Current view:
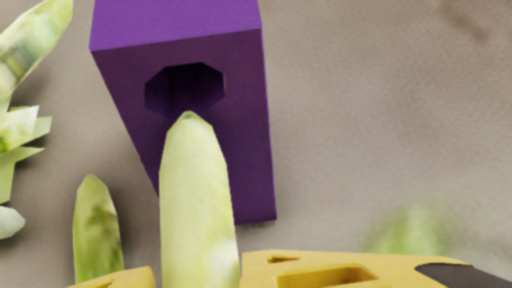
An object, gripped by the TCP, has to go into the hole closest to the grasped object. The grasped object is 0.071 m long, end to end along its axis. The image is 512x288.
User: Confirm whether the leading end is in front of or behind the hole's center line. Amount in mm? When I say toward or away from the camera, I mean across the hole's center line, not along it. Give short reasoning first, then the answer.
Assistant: Leading end at [187, 113], hole at [184, 91]
Gap along the axis ≈ 1.0 mm
Pushed straight in, it lands at [187, 109]
Its miss has a component of 17.8 px away from the viewer
Scale that way ≈ 3.35 px/mm
Offset = 17.8 / 3.35 = 5.3 mm
So: 5.3 mm behind

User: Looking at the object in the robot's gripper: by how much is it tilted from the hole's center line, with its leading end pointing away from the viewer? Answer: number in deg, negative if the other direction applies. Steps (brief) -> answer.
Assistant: If it were straight, the object would be seen about 49° from end-on
It's seen about 55° from end-on
Its tail end leans 55 - 49 = 6° away from the viewer, so its leading end points toward the viewer
So: -6

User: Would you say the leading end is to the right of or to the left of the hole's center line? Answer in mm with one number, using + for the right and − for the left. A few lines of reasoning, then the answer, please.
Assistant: Leading end at [187, 113], hole at [184, 91]
Gap along the axis ≈ 1.0 mm
Pushed straight in, it lands at [187, 109]
Its miss has a component of 2.7 px to the right
Scale that way ≈ 4.98 px/mm
Offset = 2.7 / 4.98 = 0.5 mm
So: 0.5

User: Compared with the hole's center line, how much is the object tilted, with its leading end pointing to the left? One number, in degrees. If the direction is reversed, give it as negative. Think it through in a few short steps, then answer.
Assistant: Leading end at [187, 113]
30 mm back along its center line: [198, 254]
If it were straight, that would be at [193, 246]
The difference has a component of 4.9 px to the right
At about 5.87 px/mm, that's 4.9 / 5.87 = 0.8 mm
Its tail end leans asin(0.8 / 30) = 2° that way, so its leading end points to the left
So: 2

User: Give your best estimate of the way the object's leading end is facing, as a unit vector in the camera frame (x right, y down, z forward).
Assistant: [-0.13, -0.86, 0.50]
